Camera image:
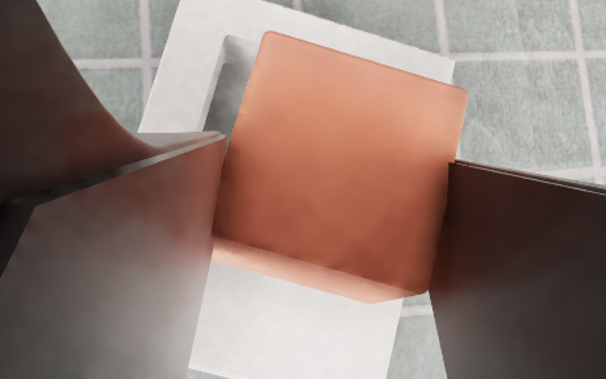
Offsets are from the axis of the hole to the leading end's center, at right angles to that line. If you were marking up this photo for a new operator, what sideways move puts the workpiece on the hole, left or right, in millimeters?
Left, 5.2 mm
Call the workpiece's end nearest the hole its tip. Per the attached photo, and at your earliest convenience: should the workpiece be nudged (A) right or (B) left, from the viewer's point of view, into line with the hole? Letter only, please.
B
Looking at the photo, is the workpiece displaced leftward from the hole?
No
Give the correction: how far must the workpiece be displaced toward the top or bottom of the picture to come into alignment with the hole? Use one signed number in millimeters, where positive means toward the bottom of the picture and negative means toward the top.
-18.5 mm
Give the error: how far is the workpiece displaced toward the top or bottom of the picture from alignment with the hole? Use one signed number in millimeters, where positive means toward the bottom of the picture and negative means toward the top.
+18.5 mm
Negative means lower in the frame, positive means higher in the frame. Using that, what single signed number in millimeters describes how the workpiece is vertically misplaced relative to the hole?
-18.5 mm
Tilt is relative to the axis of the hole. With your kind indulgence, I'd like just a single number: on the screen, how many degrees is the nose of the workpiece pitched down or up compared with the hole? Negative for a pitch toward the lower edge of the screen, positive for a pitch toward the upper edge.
-4°
